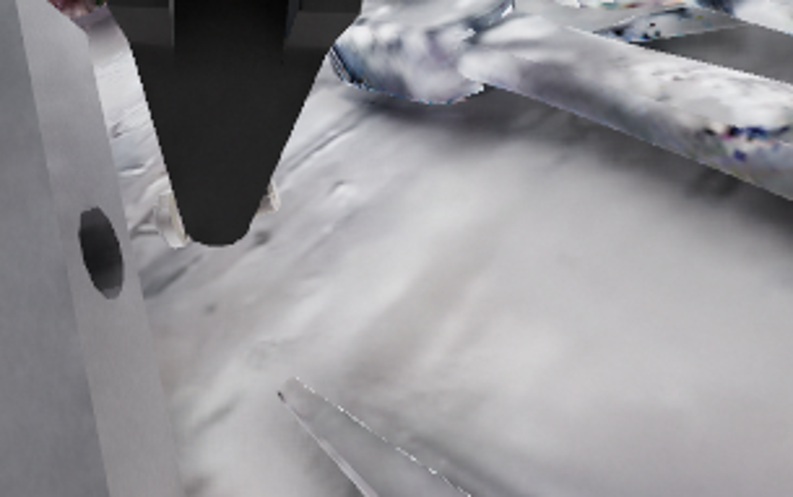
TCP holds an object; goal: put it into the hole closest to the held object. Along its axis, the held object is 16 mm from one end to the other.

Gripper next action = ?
It's lined up and straight, so slide it straight in.
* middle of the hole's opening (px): (102, 251)
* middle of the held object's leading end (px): (159, 222)
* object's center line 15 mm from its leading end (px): (269, 192)
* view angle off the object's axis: 71.7°
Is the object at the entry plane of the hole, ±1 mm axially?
no
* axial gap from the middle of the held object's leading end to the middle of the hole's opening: 8.5 mm
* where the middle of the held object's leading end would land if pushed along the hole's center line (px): (101, 239)
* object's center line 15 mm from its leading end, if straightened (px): (268, 191)
